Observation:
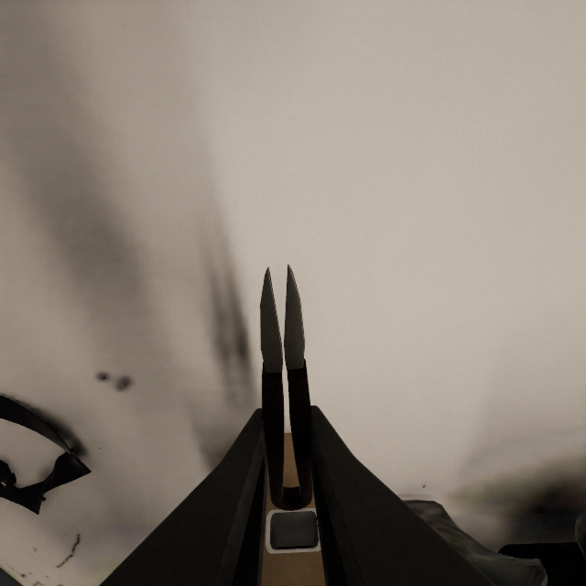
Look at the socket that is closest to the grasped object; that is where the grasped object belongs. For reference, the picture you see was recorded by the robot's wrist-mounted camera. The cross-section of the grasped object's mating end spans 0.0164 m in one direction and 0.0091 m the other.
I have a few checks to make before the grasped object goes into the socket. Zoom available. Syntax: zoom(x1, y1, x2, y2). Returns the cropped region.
zoom(200, 366, 420, 586)
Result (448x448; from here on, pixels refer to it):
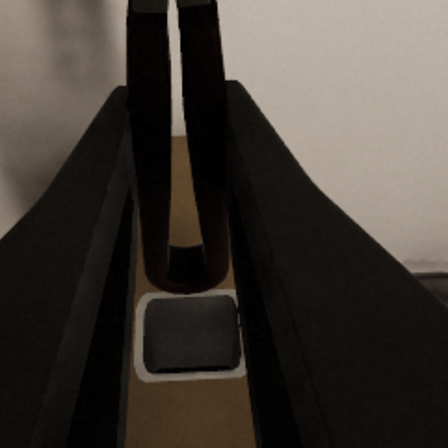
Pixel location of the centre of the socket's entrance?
[191, 332]
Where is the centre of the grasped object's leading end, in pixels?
[187, 276]
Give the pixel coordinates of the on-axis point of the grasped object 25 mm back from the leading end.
[183, 203]
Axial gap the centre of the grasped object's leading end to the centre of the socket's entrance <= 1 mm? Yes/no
No
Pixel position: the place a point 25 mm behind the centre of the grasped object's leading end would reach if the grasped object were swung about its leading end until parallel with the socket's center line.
[184, 202]
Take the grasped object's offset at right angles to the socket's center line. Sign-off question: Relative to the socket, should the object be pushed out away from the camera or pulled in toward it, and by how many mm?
Out away from the camera, 1.9 mm
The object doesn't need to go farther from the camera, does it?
Yes, it does.
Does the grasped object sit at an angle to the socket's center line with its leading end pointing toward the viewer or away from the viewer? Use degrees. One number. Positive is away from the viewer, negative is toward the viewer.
+1
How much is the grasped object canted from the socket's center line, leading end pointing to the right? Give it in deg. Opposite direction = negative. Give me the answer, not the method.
0
